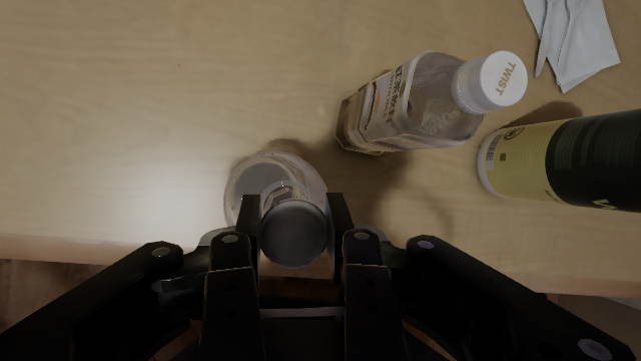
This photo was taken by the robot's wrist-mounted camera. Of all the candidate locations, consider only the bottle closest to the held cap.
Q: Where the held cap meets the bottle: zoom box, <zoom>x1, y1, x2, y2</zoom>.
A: <zoom>230, 160, 360, 290</zoom>
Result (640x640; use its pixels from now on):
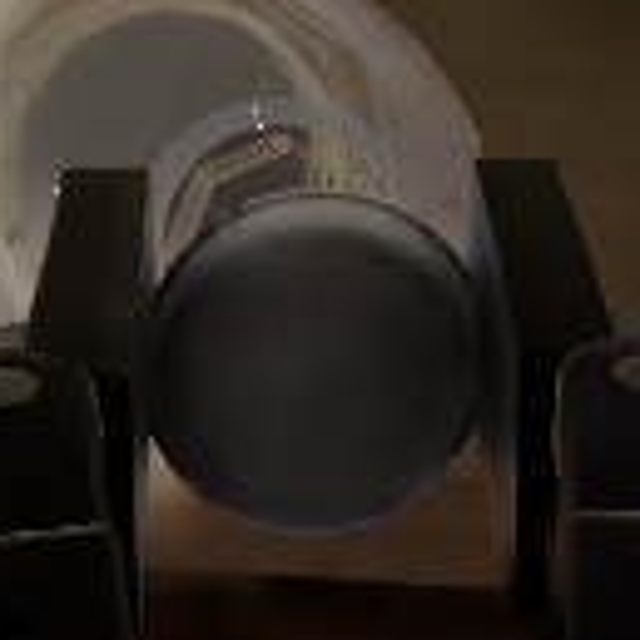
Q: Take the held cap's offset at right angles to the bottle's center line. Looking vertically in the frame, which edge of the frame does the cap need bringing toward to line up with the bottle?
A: The top edge
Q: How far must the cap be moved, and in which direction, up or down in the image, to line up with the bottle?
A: 4.7 mm up
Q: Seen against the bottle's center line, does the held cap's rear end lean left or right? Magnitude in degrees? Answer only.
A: Left, 7.6 deg
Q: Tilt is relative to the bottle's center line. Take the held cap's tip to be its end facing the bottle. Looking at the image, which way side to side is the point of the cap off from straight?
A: Right
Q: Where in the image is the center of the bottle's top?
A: (289,256)
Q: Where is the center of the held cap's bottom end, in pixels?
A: (316,353)
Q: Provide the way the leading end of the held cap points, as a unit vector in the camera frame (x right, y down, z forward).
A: [-0.10, 0.00, 0.99]
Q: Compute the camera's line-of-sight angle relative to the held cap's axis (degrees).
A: 8.4 deg
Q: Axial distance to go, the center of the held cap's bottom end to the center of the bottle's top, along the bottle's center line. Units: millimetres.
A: Hard to tell from nearly end-on: about 17 to 36 mm. A side view would settle it.
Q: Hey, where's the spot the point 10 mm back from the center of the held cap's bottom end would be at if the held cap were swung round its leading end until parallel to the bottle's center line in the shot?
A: (337,374)
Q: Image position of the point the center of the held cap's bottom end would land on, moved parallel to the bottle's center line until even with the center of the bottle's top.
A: (265,303)
